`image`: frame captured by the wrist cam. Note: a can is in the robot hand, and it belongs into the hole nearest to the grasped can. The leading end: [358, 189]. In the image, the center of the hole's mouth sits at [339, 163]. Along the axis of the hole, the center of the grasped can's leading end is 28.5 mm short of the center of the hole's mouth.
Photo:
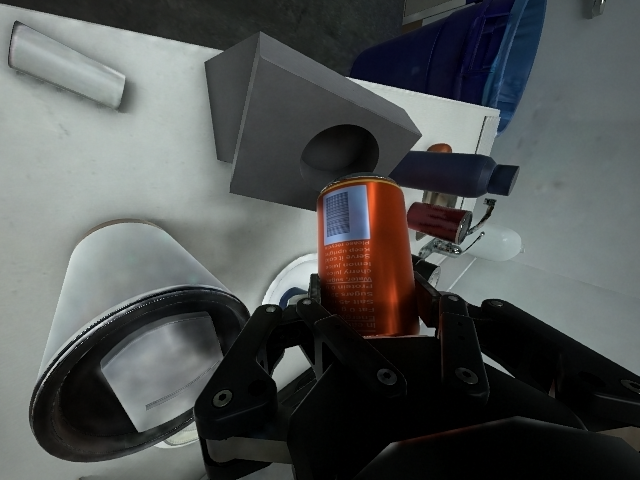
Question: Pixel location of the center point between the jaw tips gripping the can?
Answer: [361, 280]

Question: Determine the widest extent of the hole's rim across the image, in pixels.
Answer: 83

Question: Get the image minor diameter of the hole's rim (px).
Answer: 65

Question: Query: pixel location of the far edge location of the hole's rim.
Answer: [348, 190]

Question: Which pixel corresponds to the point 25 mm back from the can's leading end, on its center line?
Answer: [359, 219]

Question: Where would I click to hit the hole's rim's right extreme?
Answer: [379, 148]

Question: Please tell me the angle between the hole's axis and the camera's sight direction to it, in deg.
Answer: 39

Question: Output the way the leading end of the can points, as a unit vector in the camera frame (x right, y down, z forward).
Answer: [-0.01, -0.97, 0.25]

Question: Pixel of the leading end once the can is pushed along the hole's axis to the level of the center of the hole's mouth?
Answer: [350, 166]

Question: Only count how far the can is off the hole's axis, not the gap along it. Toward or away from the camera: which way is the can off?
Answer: Away from the camera

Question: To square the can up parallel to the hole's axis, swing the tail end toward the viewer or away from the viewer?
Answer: toward

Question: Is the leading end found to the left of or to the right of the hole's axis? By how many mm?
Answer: 8 mm right

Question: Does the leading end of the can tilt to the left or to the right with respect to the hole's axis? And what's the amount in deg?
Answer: 13 degrees right

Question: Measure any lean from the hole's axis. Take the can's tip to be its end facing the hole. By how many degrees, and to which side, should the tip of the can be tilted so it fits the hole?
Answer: 13° to the left
